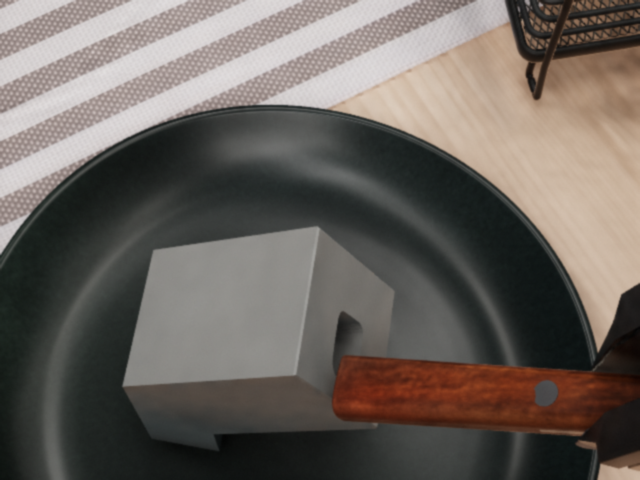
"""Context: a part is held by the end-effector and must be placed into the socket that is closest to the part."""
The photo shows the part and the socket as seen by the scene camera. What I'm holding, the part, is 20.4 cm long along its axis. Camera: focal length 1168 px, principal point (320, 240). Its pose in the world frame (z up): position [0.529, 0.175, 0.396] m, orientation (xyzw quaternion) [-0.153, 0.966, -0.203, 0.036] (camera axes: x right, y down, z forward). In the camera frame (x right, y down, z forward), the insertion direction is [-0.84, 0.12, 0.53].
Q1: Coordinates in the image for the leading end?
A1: (342, 388)
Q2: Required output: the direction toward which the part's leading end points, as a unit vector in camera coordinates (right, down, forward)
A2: [-0.81, 0.02, 0.58]
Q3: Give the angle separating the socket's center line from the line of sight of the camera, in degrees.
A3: 59
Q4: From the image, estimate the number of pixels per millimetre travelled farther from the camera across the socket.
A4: 1.8
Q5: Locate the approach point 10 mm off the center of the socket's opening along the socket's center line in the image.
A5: (378, 347)
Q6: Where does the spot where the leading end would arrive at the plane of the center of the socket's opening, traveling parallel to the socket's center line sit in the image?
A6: (326, 389)
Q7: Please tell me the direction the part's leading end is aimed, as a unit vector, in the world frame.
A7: [0.84, 0.05, -0.53]
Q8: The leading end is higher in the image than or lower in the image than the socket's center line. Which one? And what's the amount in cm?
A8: 1.06 cm lower
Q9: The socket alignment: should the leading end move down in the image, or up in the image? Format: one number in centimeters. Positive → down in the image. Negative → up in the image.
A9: -1.06
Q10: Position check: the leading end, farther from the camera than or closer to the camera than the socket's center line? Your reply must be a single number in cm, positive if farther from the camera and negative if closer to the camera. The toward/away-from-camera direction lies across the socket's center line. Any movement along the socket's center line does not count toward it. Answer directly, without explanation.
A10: -1.25
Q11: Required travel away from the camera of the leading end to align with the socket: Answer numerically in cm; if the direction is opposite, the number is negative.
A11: 1.25
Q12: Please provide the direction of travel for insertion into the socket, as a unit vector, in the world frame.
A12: [0.84, 0.16, -0.52]
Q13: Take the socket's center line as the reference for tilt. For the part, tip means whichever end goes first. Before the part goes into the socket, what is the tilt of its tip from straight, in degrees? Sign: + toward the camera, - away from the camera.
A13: -3°
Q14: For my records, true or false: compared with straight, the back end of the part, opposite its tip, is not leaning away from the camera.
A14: True
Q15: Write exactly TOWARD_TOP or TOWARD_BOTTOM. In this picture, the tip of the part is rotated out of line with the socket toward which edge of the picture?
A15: TOWARD_TOP
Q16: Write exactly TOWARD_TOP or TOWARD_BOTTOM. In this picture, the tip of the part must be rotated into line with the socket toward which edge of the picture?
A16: TOWARD_BOTTOM
